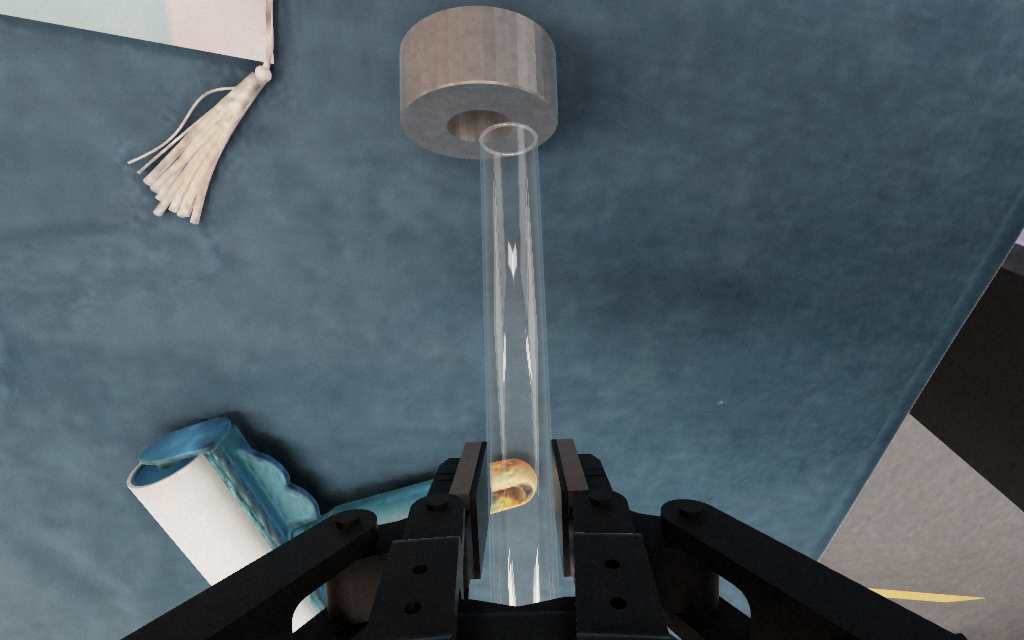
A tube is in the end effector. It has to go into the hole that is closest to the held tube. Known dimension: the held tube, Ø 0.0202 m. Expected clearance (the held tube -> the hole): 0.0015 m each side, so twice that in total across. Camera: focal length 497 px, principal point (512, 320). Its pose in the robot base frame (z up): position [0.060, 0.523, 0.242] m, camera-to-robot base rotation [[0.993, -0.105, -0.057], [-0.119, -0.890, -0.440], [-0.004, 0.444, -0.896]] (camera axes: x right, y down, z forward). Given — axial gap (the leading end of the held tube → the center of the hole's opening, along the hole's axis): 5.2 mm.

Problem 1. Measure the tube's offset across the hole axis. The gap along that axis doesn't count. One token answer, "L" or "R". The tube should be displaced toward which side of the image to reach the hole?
L
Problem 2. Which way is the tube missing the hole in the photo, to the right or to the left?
It's missing it to the right.
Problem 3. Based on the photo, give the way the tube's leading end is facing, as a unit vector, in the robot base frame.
[0.06, 0.79, -0.61]
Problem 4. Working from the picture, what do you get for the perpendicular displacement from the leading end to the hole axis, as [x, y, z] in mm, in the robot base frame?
[-9.9, 0.0, -1.2]
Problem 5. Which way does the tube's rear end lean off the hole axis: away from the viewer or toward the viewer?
Toward
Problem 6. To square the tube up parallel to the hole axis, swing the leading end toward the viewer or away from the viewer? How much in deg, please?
6 degrees toward
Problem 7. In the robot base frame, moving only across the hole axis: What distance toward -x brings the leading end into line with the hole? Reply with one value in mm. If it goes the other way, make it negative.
10
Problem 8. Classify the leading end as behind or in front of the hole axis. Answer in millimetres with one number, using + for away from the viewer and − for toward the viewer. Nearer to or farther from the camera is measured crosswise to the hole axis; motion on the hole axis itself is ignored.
-2
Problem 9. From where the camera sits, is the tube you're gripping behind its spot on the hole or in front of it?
In front
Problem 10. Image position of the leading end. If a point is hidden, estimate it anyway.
(508, 138)
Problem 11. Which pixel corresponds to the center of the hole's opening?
(480, 127)
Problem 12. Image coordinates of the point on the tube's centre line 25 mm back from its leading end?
(510, 206)
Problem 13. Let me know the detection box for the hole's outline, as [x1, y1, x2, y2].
[446, 109, 513, 142]
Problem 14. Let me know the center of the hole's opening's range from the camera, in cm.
18.7 cm
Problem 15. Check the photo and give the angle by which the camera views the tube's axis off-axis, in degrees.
59
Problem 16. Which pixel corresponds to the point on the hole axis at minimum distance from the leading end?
(480, 141)
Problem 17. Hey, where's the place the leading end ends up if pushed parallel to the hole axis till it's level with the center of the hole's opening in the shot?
(508, 124)
